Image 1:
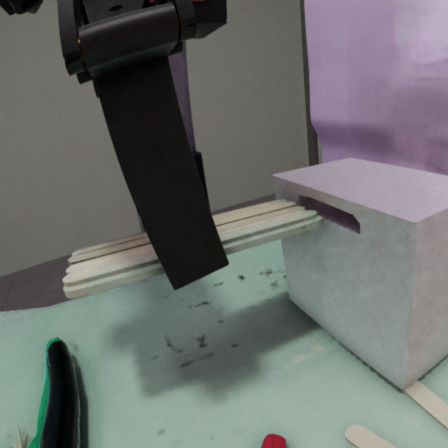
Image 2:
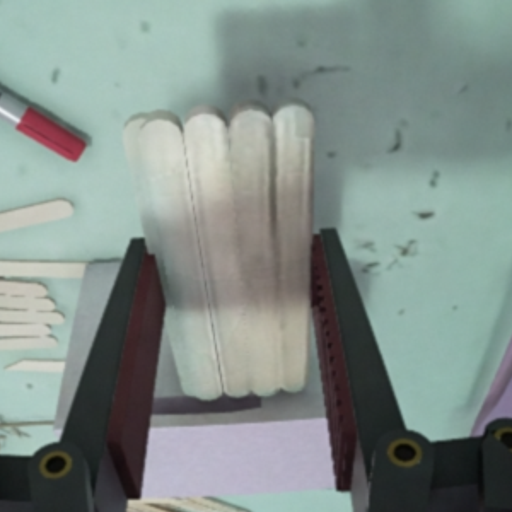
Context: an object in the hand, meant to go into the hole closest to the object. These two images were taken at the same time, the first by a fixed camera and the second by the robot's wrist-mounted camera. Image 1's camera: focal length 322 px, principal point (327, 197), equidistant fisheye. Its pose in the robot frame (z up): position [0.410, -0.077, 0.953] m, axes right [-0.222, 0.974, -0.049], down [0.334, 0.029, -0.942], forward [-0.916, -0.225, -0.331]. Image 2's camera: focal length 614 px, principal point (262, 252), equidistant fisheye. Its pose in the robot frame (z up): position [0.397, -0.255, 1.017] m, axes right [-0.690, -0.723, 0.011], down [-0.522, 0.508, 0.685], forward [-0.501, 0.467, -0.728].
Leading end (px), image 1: (301, 209)
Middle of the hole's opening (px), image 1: (325, 211)
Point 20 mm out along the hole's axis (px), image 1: (287, 223)
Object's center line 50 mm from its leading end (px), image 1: (205, 234)
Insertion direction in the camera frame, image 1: [0.81, -0.23, 0.54]
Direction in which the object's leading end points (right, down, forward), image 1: [0.81, -0.21, 0.55]
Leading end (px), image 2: (246, 392)
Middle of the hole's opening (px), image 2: (194, 404)
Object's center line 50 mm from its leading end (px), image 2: (236, 300)
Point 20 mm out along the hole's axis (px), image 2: (186, 372)
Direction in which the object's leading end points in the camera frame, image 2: [0.04, 0.71, 0.70]
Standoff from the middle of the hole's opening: 1.5 mm
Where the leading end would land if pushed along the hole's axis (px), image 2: (247, 394)
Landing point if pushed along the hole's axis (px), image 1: (304, 208)
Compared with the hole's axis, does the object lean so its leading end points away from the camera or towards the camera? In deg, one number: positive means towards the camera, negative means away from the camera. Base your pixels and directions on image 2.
-1
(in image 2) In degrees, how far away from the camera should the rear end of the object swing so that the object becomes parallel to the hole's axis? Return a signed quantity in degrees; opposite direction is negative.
1
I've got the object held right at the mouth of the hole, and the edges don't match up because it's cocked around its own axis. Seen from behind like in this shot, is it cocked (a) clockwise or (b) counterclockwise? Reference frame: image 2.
b
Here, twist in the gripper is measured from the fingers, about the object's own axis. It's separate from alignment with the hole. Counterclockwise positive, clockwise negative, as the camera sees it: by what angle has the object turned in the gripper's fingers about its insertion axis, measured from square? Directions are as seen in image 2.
3°
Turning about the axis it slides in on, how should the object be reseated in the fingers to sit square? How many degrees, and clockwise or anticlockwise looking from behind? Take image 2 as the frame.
3 degrees clockwise
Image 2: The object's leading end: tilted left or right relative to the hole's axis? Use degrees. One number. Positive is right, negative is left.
0
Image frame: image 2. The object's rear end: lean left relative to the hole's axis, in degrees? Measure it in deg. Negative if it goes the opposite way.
0
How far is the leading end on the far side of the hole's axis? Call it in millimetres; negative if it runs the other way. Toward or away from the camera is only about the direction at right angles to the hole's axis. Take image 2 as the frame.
0.4
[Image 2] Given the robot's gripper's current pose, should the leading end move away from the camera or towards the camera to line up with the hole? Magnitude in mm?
Towards, 0.4 mm
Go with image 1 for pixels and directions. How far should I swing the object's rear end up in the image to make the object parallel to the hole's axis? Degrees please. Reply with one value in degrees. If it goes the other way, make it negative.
-1
